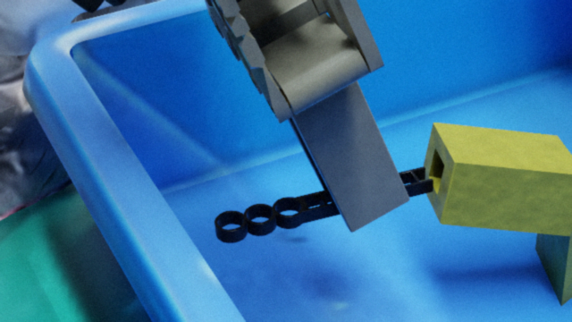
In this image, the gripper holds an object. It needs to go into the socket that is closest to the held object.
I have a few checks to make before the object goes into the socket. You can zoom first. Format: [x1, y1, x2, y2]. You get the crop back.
[380, 120, 500, 240]
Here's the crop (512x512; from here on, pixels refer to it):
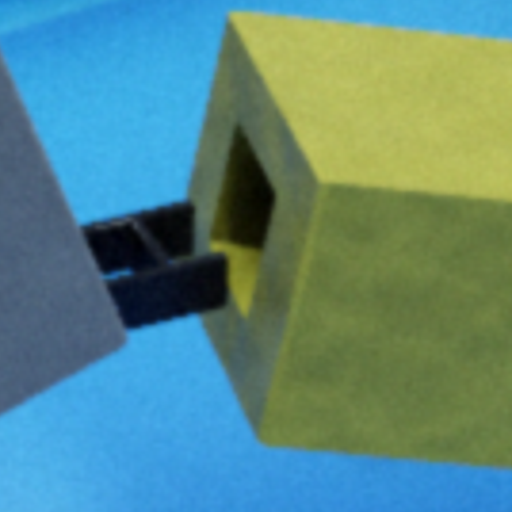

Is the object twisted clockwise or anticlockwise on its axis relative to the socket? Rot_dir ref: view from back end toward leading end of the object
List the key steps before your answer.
Across its leading end, its midline runs from (207, 278) to (209, 227)
Matched to the socket, that would run from (210, 281) to (206, 223)
So it's rolled about 11° clockwise
So: Clockwise

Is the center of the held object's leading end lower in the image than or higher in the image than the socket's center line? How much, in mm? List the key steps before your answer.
Leading end at (208, 252), socket at (241, 219)
Gap along the axis ≈ 2.6 mm
Pushed straight in, it lands at (242, 256)
Its miss has a component of 36.5 px toward the bottom of the picture
Scale that way ≈ 13.66 px/mm
Offset = 36.5 / 13.66 = 2.7 mm
So: 2.7 mm lower

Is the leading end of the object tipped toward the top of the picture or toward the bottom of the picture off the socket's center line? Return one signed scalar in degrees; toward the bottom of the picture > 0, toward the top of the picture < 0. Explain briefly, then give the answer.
Leading end at (208, 252)
10 mm back along its center line: (80, 283)
If it were straight, that would be at (76, 239)
The difference has a component of 43.5 px toward the bottom of the picture
At about 13.76 px/mm, that's 43.5 / 13.76 = 3.2 mm
Its back end leans asin(3.2 / 10) = 19° that way, so its leading end points toward the top of the picture
So: -19

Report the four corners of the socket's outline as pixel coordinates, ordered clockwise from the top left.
(237, 119), (276, 194), (246, 321), (207, 243)

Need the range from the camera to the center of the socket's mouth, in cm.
38.5 cm

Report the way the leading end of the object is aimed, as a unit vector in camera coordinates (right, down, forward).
[0.95, -0.22, 0.20]

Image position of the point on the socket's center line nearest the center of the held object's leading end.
(208, 215)

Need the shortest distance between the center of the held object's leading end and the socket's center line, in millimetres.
2.9
